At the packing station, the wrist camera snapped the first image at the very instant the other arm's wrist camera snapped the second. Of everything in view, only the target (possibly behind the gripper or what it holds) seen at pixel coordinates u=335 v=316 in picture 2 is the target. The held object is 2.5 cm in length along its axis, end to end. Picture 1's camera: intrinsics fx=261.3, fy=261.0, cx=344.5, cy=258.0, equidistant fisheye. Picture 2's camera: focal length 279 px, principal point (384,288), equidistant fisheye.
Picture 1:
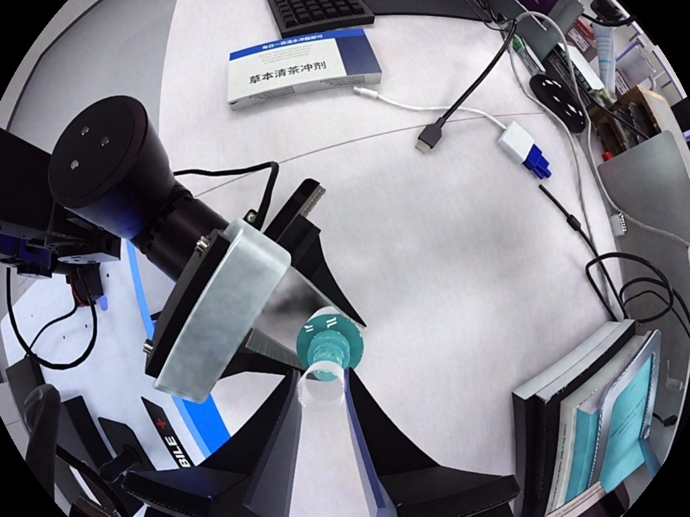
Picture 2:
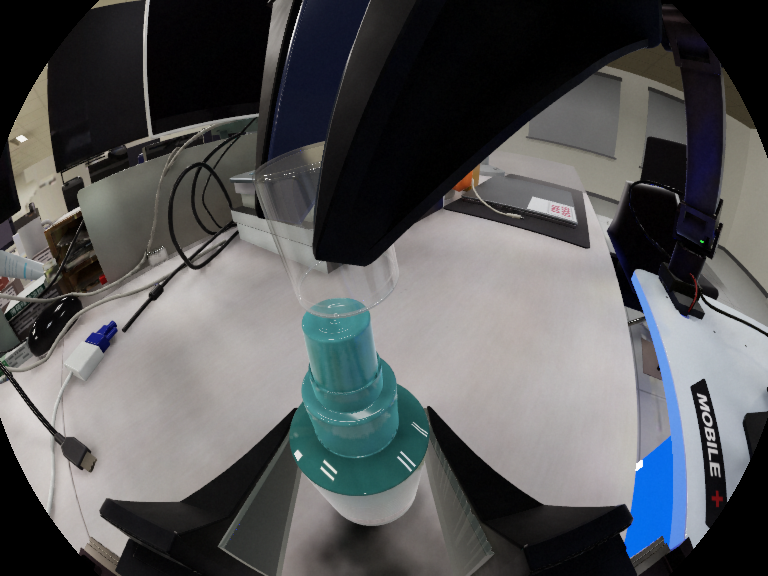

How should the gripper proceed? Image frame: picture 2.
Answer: Swing the held object's tail end 9° to the right and 6° further from the camera, pivoting on its leading end. Move the held object 3 mm to the left and 2 mm nearer to the camera. Then push it straight on.
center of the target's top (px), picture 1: (326,369)
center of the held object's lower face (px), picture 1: (325,381)
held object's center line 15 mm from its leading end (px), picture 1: (323,387)
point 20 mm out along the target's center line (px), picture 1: (323,383)
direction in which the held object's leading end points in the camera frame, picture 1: [0.01, 0.28, 0.96]
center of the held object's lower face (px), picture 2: (346,279)
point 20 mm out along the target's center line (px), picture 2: (322,223)
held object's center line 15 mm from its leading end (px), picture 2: (326,210)
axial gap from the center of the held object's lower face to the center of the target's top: 7 mm
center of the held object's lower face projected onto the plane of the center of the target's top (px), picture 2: (350,309)
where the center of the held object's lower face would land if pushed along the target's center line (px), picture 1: (326,375)
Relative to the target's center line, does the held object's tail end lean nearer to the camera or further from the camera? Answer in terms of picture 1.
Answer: nearer
